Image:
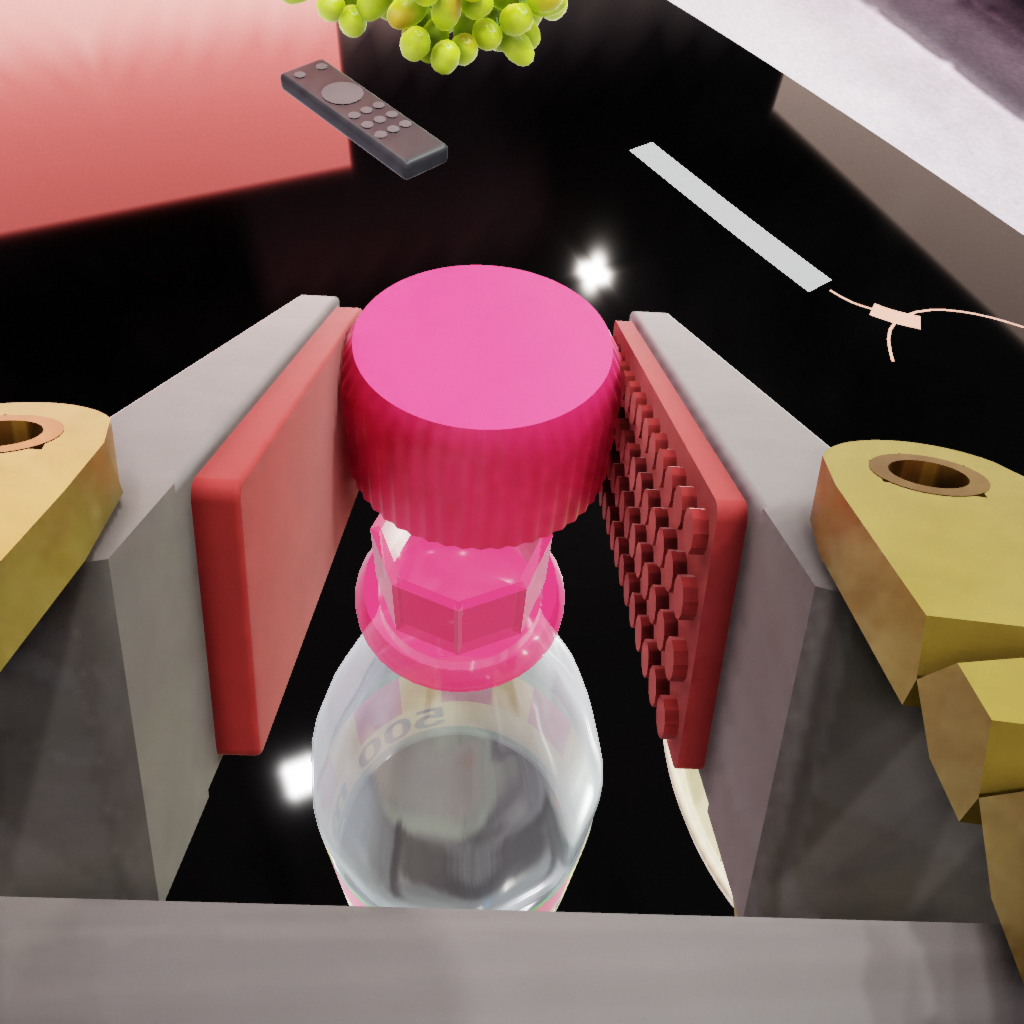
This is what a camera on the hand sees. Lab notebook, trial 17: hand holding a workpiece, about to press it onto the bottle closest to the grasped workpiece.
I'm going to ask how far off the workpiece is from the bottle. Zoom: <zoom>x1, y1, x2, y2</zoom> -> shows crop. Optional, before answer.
<zoom>140, 270, 670, 800</zoom>
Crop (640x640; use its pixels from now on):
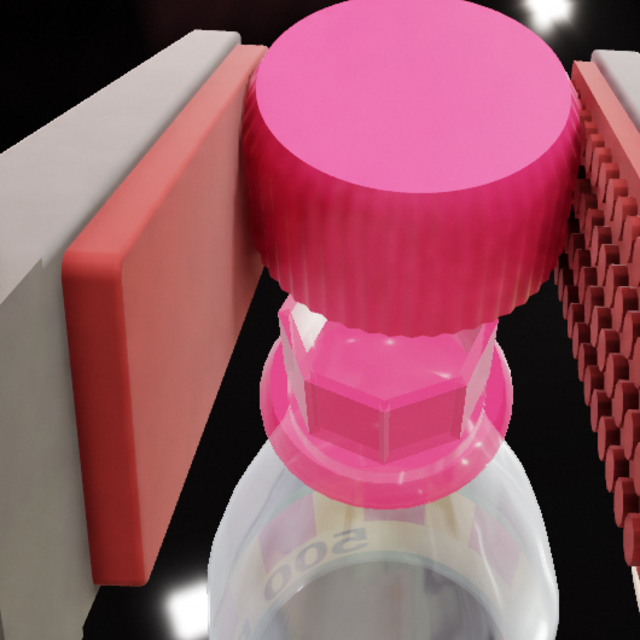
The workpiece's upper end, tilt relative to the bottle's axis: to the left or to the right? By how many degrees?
0°
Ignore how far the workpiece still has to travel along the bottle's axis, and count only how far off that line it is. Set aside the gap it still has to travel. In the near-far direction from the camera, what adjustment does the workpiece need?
Move it farther from the camera.
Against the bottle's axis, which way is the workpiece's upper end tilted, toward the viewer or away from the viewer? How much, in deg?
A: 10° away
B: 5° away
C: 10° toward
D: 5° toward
B
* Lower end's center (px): (409, 215)
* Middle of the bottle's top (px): (388, 316)
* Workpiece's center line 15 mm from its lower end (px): (414, 93)
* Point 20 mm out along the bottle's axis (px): (390, 201)
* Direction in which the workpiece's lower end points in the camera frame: [-0.06, 0.66, 0.75]
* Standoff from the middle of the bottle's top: 21.0 mm
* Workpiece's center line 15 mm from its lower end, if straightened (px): (414, 103)
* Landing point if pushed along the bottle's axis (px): (404, 335)
